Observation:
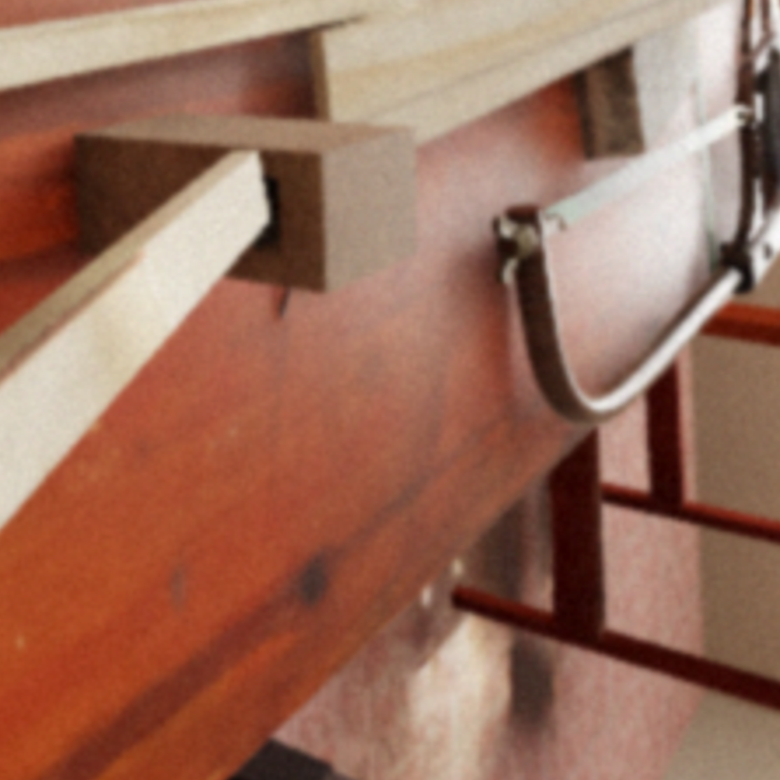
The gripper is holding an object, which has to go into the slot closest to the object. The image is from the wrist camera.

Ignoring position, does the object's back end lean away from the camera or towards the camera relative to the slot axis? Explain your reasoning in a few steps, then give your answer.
Leading end at [251, 185]
50 mm back along its center line: [160, 276]
If it were straight, that would be at [90, 233]
The difference has a component of 44.2 px towards the camera
At about 3.96 px/mm, that's 44.2 / 3.96 = 11.2 mm
Its back end leans asin(11.2 / 50) = 13° that way, so its leading end points away from the camera
So: towards
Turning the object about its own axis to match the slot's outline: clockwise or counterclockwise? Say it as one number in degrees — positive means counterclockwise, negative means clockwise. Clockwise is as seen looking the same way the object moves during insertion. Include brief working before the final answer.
Across its leading end, its midline runs from [245, 149] to [257, 221]
Matched to the slot, that would run from [247, 149] to [255, 221]
So it's rolled about 3° counterclockwise
So: -3
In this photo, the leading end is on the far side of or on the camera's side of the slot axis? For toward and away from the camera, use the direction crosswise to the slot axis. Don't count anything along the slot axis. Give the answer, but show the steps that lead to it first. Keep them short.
Leading end at [251, 185], slot at [264, 214]
Gap along the axis ≈ 15.0 mm
Pushed straight in, it lands at [290, 173]
Its miss has a component of 37.1 px towards the camera
Scale that way ≈ 3.53 px/mm
Offset = 37.1 / 3.53 = 10.5 mm
So: camera's side
